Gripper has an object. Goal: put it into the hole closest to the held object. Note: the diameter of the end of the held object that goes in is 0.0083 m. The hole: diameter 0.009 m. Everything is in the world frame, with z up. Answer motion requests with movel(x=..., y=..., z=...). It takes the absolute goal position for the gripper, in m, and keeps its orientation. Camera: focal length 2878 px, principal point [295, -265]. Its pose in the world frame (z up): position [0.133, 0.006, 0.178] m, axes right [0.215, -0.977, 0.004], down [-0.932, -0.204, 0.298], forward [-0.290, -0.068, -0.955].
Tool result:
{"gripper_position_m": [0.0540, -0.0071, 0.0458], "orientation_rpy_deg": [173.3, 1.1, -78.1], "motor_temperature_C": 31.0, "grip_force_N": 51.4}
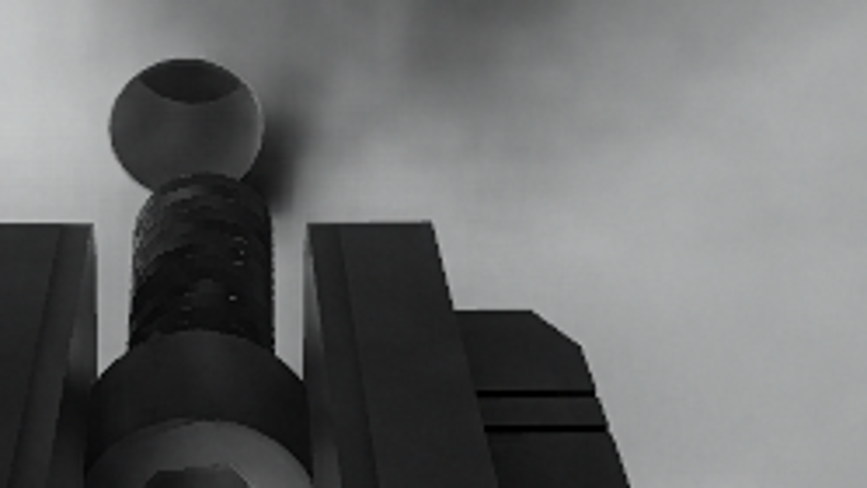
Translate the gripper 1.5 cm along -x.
movel(x=0.0390, y=-0.0071, z=0.0458)
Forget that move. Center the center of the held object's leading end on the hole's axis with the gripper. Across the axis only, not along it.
movel(x=0.0592, y=-0.0049, z=0.0458)
